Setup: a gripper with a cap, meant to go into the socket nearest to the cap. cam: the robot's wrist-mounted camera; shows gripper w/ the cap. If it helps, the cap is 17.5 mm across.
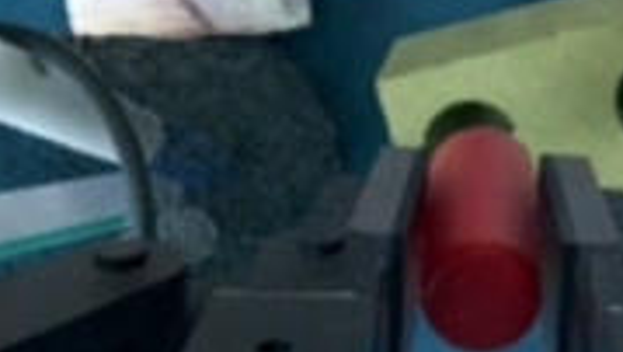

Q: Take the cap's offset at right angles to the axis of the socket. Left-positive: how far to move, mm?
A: 2 mm
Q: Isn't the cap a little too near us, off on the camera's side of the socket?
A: Yes
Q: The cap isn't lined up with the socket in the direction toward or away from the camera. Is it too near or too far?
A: Too near
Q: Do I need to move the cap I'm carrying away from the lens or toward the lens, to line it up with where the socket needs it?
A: I need to move it away from the lens.
